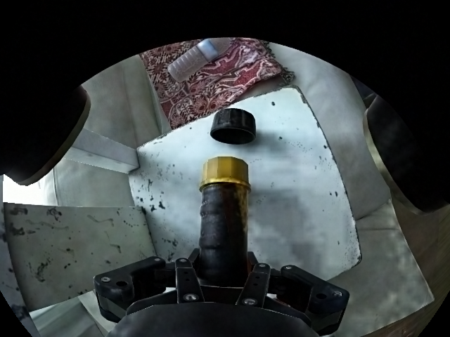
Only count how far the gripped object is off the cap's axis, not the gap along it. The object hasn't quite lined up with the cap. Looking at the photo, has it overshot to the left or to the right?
It has overshot to the left.
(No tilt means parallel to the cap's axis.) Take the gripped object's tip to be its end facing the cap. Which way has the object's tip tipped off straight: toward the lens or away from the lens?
Away from the lens, by 14°.
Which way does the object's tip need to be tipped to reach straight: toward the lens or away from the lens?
Toward the lens, by 14°.
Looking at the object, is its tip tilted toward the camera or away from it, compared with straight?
away
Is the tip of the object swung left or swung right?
It's swung left.
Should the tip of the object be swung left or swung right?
It should be swung right.
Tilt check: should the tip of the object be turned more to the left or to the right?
right
